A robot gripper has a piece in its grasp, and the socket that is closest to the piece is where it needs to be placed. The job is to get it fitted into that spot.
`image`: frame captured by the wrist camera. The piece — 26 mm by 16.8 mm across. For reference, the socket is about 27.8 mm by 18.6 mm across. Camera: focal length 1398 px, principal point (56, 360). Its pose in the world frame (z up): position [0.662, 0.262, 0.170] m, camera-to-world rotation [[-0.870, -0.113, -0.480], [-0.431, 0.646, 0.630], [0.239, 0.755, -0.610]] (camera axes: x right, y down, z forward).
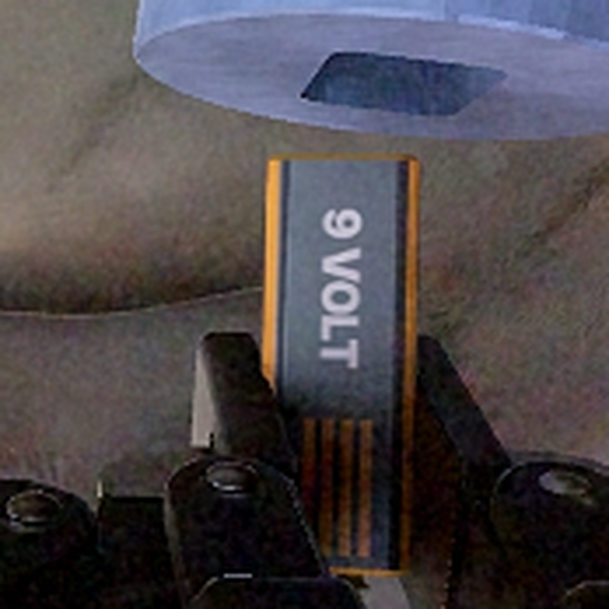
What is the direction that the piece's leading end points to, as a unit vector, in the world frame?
[0.09, -0.65, -0.75]
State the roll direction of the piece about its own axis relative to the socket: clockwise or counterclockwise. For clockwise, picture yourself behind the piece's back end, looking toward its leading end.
counterclockwise
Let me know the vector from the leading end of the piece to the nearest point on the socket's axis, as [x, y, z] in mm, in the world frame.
[-1.4, -4.7, 4.5]
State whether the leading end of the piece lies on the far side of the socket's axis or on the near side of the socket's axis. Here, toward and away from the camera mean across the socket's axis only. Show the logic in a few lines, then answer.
Leading end at (338, 170), socket at (396, 86)
Gap along the axis ≈ 9.4 mm
Pushed straight in, it lands at (348, 90)
Its miss has a component of 7.7 px to the far side
Scale that way ≈ 1.89 px/mm
Offset = 7.7 / 1.89 = 4.1 mm
Answer: far side
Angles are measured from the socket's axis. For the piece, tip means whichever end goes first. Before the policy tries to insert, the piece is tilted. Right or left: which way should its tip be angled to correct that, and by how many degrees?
Right, 6 degrees
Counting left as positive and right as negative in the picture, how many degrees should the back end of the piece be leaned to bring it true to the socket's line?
6°
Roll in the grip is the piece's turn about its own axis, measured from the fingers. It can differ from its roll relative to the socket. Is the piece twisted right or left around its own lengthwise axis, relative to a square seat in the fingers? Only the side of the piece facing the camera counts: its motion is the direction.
left
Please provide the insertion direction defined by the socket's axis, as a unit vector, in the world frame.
[0.00, -0.70, -0.72]
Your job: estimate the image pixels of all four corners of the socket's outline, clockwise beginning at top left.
(334, 48), (515, 71), (448, 118), (296, 100)
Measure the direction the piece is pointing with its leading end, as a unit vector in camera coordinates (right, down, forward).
[0.03, -1.00, 0.01]
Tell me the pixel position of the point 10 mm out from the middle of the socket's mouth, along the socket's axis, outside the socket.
(384, 175)
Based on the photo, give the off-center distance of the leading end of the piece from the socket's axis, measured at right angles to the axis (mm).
6.7 mm
